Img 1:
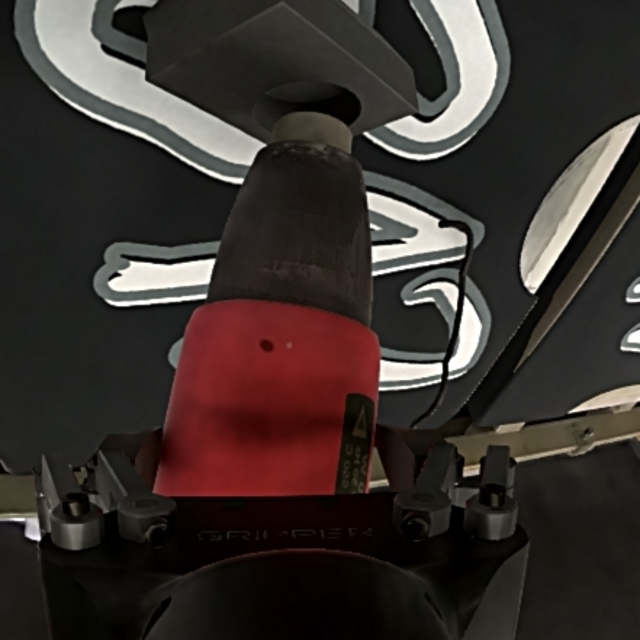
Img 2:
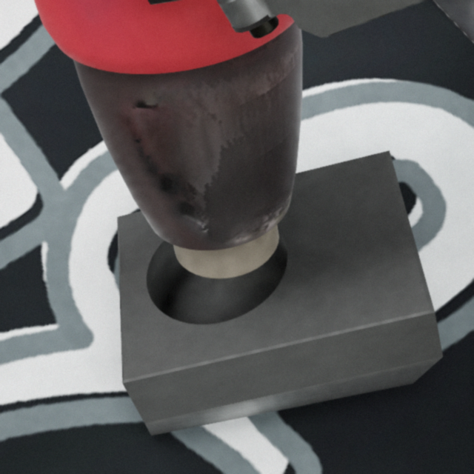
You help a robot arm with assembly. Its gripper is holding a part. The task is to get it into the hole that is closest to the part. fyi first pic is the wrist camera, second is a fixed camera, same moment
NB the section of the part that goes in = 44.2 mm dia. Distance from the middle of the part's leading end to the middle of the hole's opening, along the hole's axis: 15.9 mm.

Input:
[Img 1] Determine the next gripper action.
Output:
Tilt the part's back end 10° right, pivoting on its leading end. Move the part 2 mm left and 10 mm away from the camera. Then push it straight in.
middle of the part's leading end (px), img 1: [313, 131]
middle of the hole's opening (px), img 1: [307, 111]
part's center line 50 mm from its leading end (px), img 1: [297, 246]
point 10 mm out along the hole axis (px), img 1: [308, 131]
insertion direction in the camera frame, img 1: [-0.01, -0.96, 0.28]
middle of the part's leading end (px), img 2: [227, 244]
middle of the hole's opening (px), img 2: [216, 265]
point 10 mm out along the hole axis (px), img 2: [208, 245]
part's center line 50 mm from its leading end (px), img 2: [200, 107]
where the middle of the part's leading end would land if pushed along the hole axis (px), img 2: [239, 277]
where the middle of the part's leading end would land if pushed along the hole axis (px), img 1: [310, 98]
